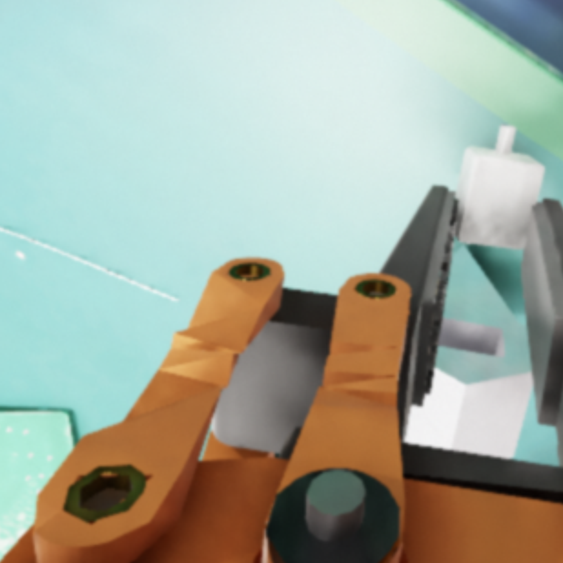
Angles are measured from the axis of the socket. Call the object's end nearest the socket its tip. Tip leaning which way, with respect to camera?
Toward the camera.
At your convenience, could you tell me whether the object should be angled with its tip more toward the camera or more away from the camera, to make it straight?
Away
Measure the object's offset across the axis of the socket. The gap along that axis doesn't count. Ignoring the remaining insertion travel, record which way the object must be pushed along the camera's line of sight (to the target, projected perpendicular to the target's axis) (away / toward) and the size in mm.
Toward, 3.0 mm
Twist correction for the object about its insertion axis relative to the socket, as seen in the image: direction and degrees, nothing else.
clockwise 13°
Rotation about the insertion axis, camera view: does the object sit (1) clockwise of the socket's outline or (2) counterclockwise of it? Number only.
2
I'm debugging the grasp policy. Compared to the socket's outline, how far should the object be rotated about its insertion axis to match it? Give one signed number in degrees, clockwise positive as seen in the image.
13°
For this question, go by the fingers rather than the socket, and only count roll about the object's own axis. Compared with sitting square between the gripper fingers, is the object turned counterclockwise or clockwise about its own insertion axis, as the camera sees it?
Counterclockwise
